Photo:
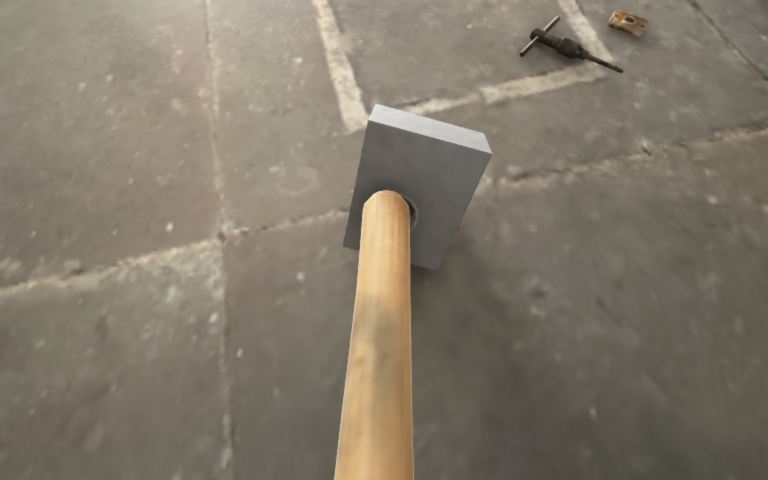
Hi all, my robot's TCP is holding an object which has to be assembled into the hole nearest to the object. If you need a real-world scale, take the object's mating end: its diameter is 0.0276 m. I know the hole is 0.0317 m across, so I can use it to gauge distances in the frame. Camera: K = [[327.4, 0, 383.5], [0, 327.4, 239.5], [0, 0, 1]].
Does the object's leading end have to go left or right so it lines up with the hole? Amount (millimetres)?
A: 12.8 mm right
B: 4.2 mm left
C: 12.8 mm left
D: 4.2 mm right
D
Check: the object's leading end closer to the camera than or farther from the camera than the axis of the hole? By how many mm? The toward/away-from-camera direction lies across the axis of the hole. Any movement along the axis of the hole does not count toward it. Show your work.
Leading end at (386, 204), hole at (390, 215)
Gap along the axis ≈ 3.8 mm
Pushed straight in, it lands at (386, 200)
Its miss has a component of 14.1 px closer to the camera
Scale that way ≈ 1.35 px/mm
Offset = 14.1 / 1.35 = 10.4 mm
Answer: Closer, 10.4 mm
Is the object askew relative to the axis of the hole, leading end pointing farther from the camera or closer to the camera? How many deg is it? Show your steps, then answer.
Leading end at (386, 204)
50 mm back along its center line: (386, 269)
If it were straight, that would be at (375, 256)
The difference has a component of 12.6 px farther from the camera
At about 1.51 px/mm, that's 12.6 / 1.51 = 8.3 mm
Its rear end leans asin(8.3 / 50) = 10° that way, so its leading end points closer to the camera
Answer: Closer, 10°
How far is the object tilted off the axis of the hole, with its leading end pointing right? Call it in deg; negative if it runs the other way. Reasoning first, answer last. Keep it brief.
Leading end at (386, 204)
50 mm back along its center line: (386, 269)
If it were straight, that would be at (375, 256)
The difference has a component of 13.1 px right
At about 2.0 px/mm, that's 13.1 / 2.0 = 6.6 mm
Its rear end leans asin(6.6 / 50) = 8° that way, so its leading end points left
Answer: -8
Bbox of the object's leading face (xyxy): [367, 189, 405, 217]
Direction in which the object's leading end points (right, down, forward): [0.00, -0.74, 0.67]
